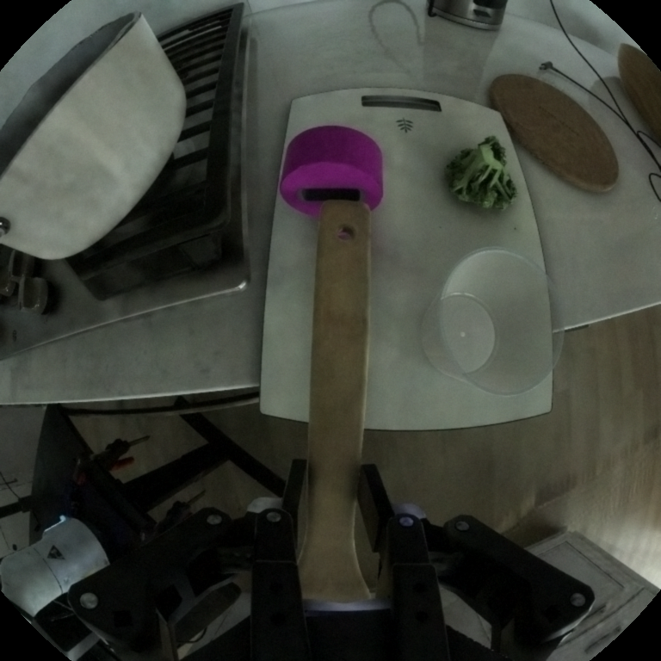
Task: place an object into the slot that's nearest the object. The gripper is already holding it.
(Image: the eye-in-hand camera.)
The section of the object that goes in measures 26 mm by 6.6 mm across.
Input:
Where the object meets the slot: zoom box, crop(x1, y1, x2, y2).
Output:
crop(200, 170, 480, 450)
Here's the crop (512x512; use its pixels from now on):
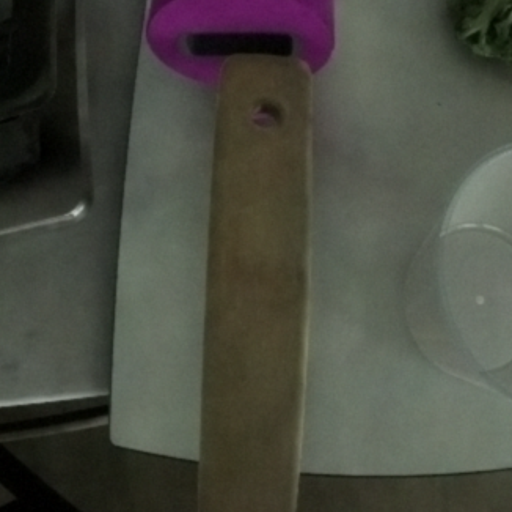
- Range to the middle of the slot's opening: 16.2 cm
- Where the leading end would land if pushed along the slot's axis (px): [267, 39]
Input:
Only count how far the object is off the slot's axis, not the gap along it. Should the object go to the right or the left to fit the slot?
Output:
It should go to the left.
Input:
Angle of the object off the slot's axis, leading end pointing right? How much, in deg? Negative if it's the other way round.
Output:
-1
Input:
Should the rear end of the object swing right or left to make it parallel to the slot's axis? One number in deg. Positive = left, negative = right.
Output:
1
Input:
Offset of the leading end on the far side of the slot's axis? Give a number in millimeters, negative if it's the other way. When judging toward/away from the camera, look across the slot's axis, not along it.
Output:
-4.1
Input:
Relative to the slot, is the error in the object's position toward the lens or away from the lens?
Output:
Toward the lens
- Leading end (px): [266, 57]
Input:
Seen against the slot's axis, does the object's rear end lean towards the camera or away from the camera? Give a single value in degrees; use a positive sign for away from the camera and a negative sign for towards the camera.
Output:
0
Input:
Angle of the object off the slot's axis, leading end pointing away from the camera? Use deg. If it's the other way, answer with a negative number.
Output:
0
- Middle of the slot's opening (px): [239, 44]
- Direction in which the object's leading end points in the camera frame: [0.05, -0.99, 0.13]
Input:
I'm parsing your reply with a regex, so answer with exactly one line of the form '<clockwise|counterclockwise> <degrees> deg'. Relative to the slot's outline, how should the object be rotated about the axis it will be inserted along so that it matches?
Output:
counterclockwise 7 deg
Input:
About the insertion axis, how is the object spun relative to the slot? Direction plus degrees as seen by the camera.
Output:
CW 7°
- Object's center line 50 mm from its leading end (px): [259, 226]
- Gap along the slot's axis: 6.5 mm
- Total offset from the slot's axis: 9.0 mm
